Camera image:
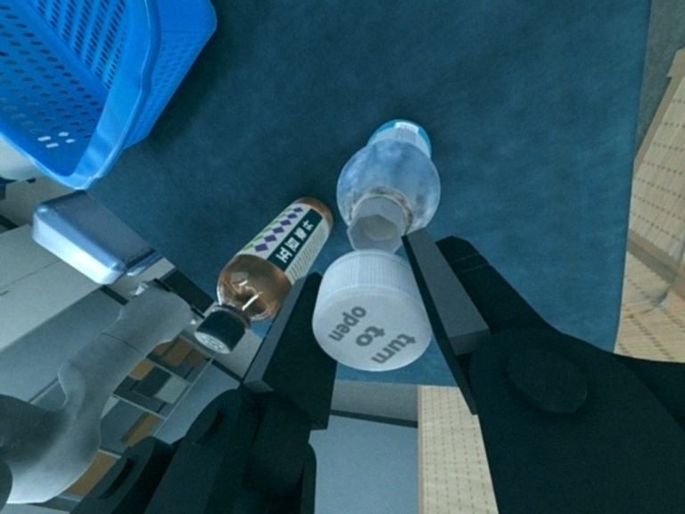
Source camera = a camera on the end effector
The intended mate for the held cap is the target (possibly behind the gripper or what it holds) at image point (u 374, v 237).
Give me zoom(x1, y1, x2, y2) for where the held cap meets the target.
zoom(270, 170, 500, 400)
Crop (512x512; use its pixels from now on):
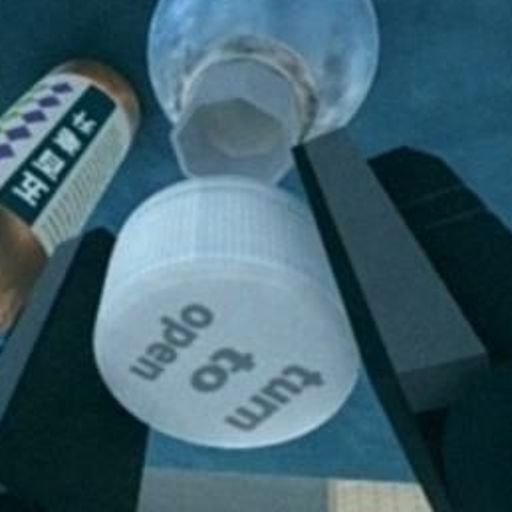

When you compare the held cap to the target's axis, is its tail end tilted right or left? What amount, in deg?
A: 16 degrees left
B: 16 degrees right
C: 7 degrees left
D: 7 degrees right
D

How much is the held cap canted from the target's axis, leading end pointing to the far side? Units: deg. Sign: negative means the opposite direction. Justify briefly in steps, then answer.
Leading end at (222, 273)
10 mm back along its center line: (221, 325)
If it were straight, that would be at (209, 333)
The difference has a component of 9.3 px to the near side
At about 4.77 px/mm, that's 9.3 / 4.77 = 1.9 mm
Its tail end leans asin(1.9 / 10) = 11° that way, so its leading end points to the far side
Answer: +11
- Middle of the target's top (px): (231, 149)
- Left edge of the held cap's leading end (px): (115, 251)
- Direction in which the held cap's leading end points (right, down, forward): [0.13, -0.48, 0.87]
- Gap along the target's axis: 34.1 mm
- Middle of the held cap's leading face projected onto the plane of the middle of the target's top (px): (251, 143)
